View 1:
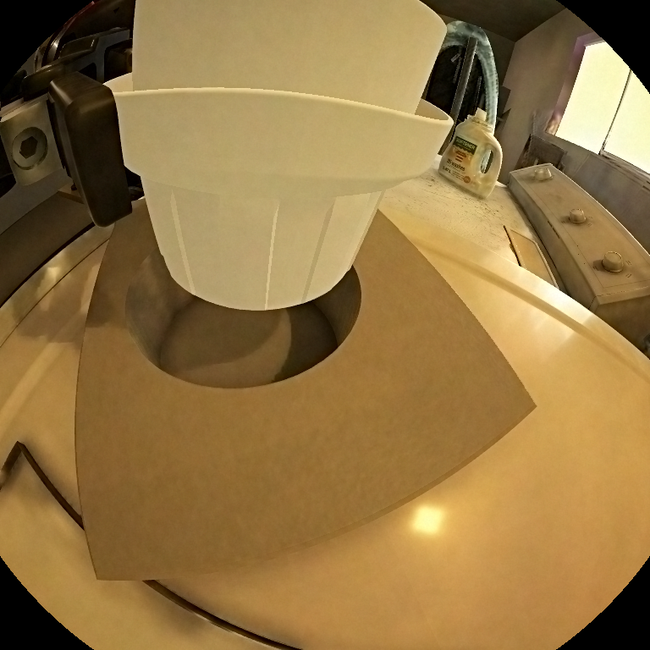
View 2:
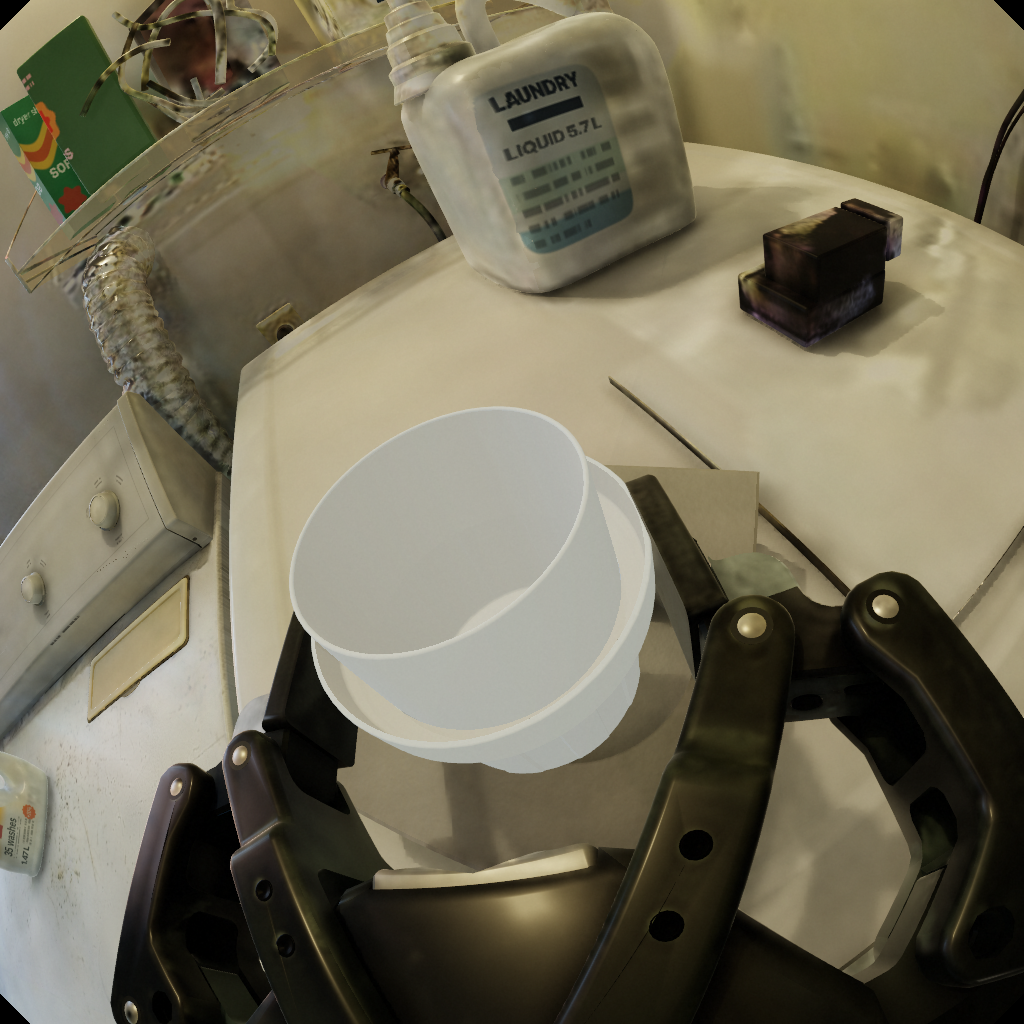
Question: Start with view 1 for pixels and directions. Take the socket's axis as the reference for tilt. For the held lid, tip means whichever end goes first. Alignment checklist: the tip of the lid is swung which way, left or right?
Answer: left
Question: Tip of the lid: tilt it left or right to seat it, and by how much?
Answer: Right by 2°
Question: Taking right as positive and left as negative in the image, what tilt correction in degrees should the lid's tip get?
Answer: 2°
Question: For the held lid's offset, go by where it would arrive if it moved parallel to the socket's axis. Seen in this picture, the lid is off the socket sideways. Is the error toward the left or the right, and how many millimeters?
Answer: Toward the right, 5.5 mm
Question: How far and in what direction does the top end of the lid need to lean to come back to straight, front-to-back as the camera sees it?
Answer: 6° away from the camera
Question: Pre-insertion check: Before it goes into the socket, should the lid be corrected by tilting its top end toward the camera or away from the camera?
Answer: Its top end should be tilted 6° away from the camera.
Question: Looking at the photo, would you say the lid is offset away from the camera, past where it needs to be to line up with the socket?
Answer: Yes
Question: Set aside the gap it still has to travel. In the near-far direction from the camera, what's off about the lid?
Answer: It's too far from the camera.
